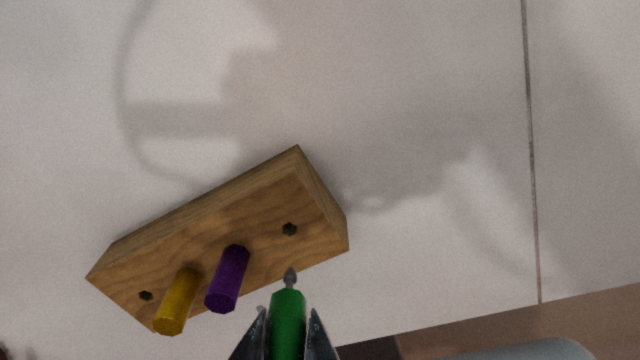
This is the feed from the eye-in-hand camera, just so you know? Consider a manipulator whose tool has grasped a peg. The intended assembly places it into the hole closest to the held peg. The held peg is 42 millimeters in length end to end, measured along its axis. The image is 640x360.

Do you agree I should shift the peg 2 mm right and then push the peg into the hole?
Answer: No. That move goes the wrong way. Swing the peg's tail end 6 deg away from the camera, pivoting on its leading end. Move the peg 2 mm left. Then push it straight in.
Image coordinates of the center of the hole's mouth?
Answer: [289, 229]
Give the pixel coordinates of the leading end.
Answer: [291, 268]
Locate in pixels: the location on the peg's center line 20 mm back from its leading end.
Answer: [287, 311]
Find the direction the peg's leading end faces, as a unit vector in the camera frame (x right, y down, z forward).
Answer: [-0.02, -0.42, 0.91]
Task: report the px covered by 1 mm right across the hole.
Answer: 2.5
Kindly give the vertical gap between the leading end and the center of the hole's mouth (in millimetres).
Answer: 21
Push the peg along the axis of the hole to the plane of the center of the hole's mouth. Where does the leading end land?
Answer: [295, 230]
